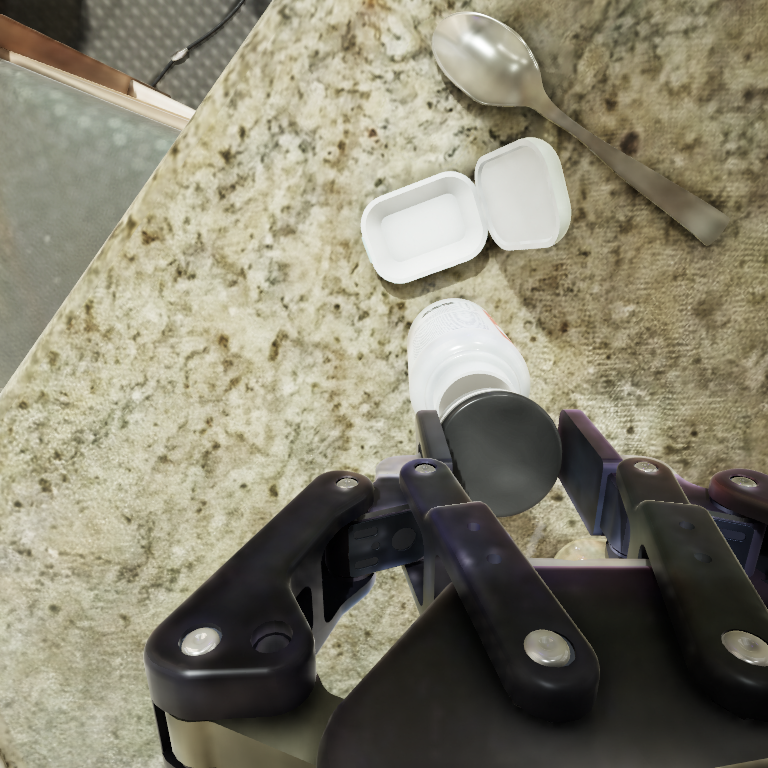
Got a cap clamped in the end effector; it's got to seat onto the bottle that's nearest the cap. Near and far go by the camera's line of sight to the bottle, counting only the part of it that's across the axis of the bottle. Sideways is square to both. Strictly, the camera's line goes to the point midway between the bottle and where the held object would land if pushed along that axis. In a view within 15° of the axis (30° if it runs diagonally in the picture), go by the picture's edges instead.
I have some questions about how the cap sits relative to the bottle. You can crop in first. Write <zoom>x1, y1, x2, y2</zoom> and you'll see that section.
<zoom>380, 340, 620, 580</zoom>
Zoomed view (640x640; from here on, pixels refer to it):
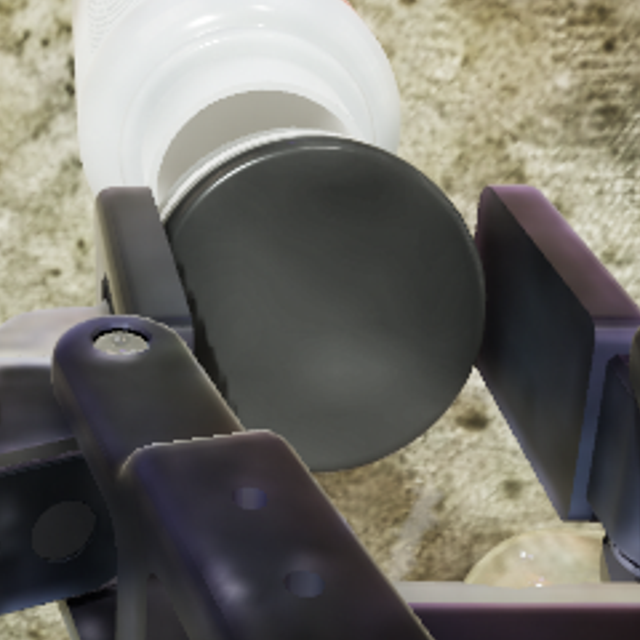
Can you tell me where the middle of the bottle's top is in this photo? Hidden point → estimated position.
(260, 189)
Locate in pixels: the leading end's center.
(294, 284)
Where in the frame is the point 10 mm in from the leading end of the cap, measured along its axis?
(309, 301)
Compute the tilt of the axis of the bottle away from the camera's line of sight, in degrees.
23°
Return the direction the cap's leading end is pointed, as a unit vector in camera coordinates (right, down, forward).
[0.02, -0.08, 1.00]
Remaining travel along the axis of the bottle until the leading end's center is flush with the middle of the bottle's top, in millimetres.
22.5 mm
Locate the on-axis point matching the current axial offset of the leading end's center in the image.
(285, 256)
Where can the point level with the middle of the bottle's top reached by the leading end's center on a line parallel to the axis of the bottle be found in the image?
(268, 215)
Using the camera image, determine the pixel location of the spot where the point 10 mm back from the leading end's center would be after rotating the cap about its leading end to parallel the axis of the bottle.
(308, 321)
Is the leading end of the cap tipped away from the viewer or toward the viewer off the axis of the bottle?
away
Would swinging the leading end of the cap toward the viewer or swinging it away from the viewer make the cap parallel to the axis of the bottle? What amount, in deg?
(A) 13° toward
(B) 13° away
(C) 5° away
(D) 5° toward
A
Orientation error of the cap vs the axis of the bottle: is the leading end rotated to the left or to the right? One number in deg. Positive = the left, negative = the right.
6
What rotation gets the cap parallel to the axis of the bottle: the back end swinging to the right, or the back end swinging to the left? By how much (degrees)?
left, 6°
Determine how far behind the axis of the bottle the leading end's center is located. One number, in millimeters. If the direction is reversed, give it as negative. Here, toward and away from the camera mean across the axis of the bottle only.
4.2
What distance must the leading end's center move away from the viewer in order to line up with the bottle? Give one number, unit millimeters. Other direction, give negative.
-4.2
